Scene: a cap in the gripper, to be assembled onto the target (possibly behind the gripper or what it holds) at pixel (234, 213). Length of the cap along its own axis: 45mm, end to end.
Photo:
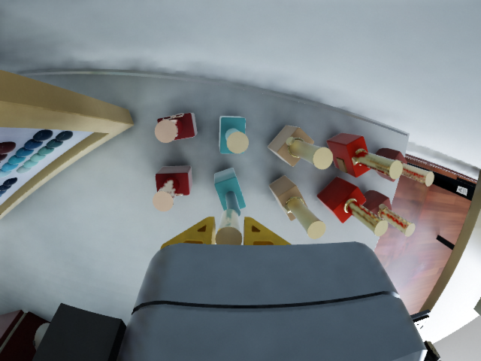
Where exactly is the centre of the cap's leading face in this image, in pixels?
(229, 217)

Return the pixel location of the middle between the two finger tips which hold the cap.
(229, 219)

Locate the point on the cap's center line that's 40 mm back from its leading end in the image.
(228, 236)

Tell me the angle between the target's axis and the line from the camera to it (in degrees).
24 deg

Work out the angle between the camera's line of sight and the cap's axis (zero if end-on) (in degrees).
16 deg

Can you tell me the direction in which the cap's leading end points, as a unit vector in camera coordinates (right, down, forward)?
[-0.03, -0.12, 0.99]

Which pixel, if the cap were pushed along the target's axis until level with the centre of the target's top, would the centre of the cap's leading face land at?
(229, 215)

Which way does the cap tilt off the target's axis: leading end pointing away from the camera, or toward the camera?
Away

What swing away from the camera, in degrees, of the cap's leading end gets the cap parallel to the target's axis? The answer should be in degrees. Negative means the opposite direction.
-9

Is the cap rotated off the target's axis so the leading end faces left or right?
Right

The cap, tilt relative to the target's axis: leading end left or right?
Right

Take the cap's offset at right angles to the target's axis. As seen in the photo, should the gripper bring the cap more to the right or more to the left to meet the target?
It should bring it more to the right.

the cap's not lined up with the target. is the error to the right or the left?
to the left
